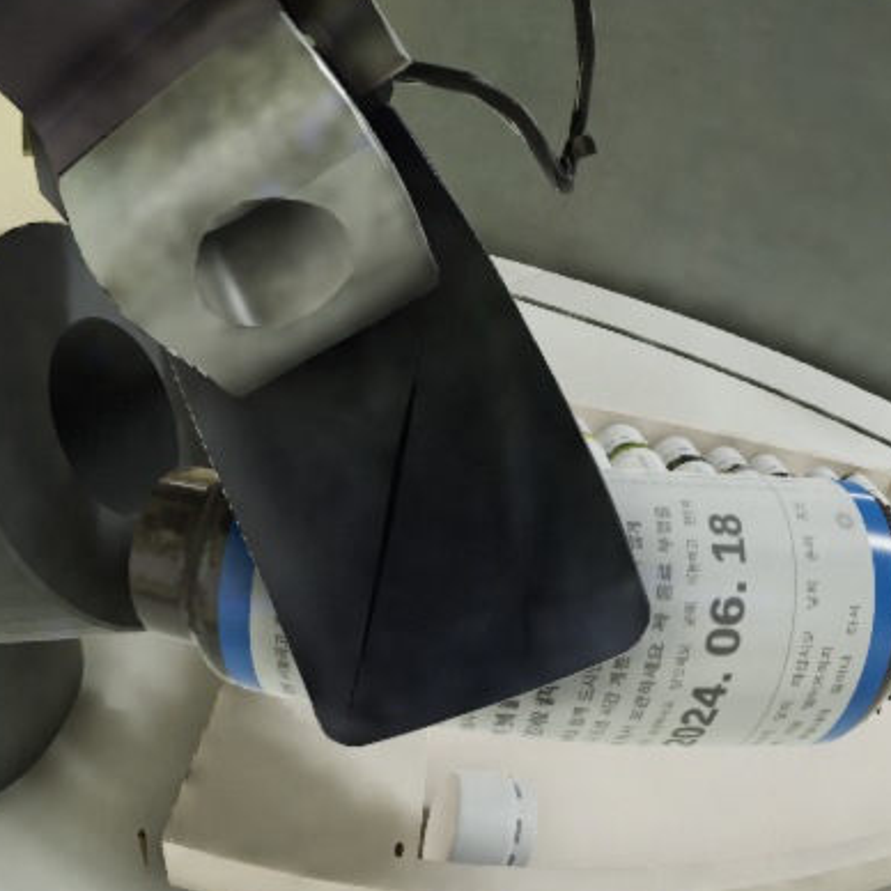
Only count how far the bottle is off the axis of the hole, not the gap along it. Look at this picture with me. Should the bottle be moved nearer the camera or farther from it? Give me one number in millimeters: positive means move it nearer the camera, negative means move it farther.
-6.9 mm

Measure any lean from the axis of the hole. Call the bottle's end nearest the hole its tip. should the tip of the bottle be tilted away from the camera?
no

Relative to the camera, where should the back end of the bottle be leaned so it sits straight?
Away from the camera

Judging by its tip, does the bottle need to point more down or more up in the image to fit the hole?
down

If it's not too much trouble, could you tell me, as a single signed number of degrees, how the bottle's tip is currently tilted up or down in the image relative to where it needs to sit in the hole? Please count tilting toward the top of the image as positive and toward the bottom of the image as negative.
+19°

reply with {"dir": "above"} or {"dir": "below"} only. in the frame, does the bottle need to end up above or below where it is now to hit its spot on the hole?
{"dir": "above"}
